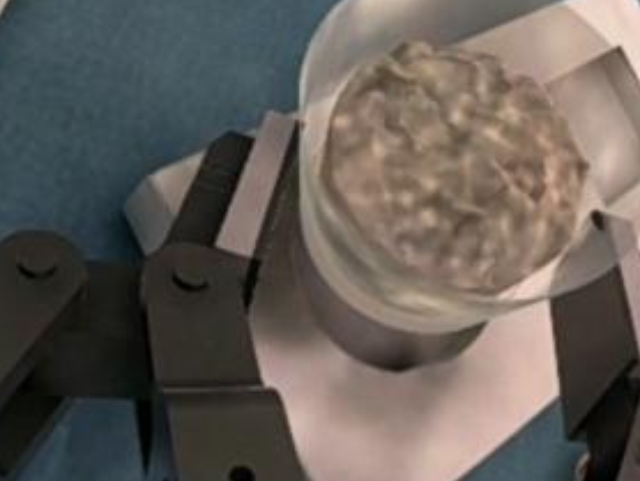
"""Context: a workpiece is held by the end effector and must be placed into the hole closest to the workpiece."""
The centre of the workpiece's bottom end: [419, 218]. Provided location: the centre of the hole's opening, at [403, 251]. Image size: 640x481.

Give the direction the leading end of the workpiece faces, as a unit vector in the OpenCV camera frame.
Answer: [-0.28, 0.52, 0.80]

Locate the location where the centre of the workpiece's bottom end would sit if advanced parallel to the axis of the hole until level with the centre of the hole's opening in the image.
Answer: [388, 230]

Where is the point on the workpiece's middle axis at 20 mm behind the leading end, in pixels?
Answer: [451, 172]

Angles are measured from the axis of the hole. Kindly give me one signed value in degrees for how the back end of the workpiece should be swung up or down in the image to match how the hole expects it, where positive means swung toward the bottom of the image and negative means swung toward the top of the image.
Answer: +15°

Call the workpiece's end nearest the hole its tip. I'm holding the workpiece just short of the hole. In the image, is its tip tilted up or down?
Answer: Down

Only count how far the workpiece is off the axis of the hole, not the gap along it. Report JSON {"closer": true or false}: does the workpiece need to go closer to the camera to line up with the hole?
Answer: {"closer": false}

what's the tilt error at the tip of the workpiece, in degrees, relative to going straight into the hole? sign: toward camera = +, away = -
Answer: -8°

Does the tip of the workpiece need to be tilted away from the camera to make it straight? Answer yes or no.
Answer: no
